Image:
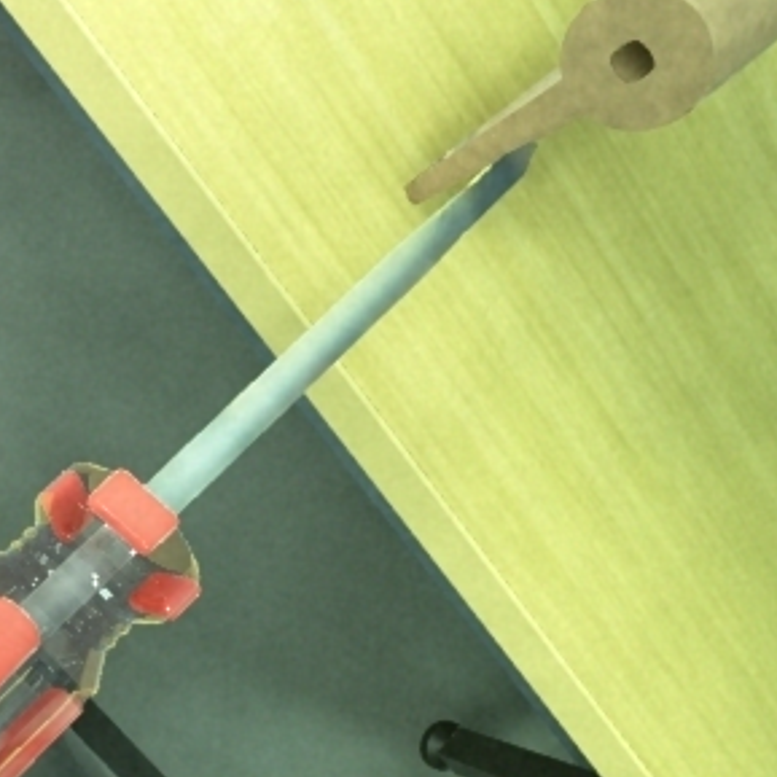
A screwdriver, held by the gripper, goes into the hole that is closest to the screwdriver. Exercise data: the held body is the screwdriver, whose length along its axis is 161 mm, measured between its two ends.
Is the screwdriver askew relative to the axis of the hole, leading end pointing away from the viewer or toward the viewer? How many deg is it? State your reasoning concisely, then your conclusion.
If it were straight, the screwdriver would be seen about 45° from end-on
It's seen about 44° from end-on
Its back end leans 45 - 44 = 1° toward the viewer, so its leading end points away from the viewer
So: 1° away
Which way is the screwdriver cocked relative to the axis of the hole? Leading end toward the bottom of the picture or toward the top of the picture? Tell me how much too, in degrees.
5° up
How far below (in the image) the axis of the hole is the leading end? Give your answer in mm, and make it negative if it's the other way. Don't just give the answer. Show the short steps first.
Leading end at (532, 145), hole at (632, 61)
Gap along the axis ≈ 20.7 mm
Pushed straight in, it lands at (634, 64)
Its miss has a component of 3.4 px toward the bottom of the picture
Scale that way ≈ 6.95 px/mm
Offset = 3.4 / 6.95 = 0.5 mm
So: 0.5
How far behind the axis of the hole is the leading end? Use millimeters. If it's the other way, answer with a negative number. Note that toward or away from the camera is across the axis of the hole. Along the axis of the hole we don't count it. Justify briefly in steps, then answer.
Leading end at (532, 145), hole at (632, 61)
Gap along the axis ≈ 20.7 mm
Pushed straight in, it lands at (634, 64)
Its miss has a component of 0.5 px toward the viewer
Scale that way ≈ 7.27 px/mm
Offset = 0.5 / 7.27 = 0.1 mm
So: -0.1
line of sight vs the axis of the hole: 41°
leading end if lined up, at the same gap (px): (529, 143)
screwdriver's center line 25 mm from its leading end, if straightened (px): (403, 246)
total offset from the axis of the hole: 0.5 mm
